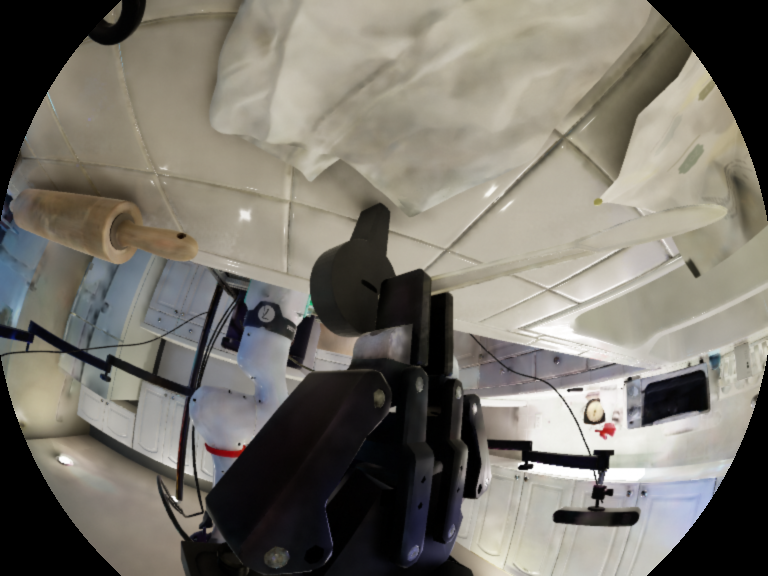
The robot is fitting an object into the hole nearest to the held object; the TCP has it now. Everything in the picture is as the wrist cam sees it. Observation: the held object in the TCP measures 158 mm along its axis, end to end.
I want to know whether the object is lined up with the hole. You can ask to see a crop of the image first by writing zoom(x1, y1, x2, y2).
zoom(360, 240, 470, 350)
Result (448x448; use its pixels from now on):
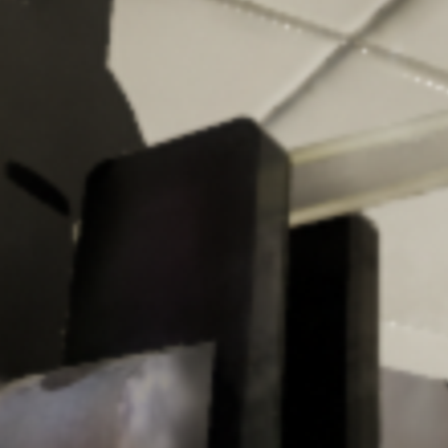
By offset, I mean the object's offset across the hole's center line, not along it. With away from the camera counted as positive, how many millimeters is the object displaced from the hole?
2.3 mm
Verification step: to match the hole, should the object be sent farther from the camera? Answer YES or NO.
NO
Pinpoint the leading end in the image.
(78, 240)
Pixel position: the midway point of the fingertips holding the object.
(236, 192)
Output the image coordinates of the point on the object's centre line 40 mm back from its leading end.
(385, 166)
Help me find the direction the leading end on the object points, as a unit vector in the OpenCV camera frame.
[-0.76, 0.20, 0.62]
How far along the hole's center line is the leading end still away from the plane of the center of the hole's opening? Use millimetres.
2.2 mm
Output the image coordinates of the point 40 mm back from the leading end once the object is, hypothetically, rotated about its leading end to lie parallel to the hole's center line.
(387, 177)
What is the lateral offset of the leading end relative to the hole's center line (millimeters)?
7.4 mm
